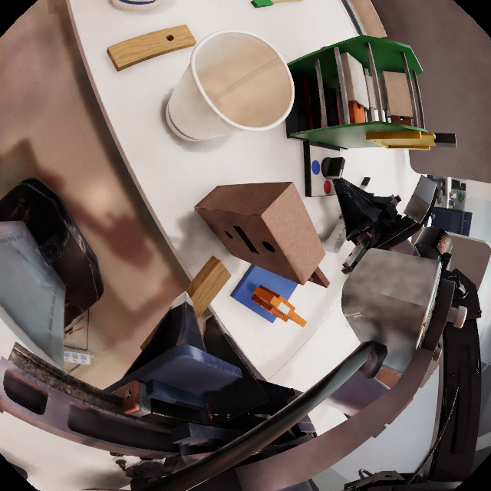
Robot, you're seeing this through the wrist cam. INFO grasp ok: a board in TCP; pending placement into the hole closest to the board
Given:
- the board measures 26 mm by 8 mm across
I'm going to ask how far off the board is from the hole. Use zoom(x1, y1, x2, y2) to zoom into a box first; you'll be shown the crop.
zoom(180, 170, 310, 300)
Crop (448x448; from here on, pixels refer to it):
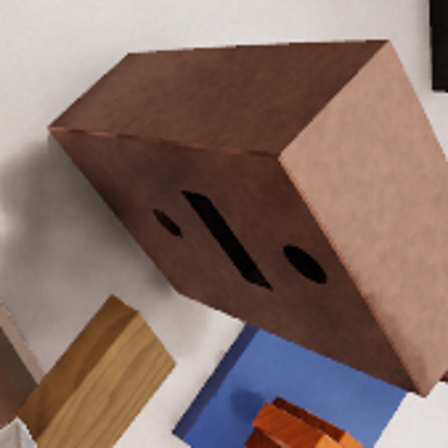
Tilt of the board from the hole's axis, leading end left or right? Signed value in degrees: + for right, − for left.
-4
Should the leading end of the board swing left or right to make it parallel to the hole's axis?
right
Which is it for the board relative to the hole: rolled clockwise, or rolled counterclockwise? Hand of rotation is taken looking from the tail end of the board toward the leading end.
clockwise
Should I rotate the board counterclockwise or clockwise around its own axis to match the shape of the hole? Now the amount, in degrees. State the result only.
counterclockwise, 26°
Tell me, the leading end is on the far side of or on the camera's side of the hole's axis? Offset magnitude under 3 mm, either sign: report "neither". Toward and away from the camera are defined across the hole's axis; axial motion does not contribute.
neither
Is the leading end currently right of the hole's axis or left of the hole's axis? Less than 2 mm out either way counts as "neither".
neither
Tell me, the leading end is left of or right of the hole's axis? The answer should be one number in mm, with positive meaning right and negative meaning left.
0.2
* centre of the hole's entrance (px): (228, 241)
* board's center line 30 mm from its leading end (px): (54, 446)
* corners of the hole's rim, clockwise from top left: (179, 189), (207, 195), (274, 291), (246, 281)
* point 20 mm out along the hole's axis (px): (164, 309)
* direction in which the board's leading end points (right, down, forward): [0.59, -0.75, 0.29]
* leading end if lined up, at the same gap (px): (146, 329)
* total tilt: 4°
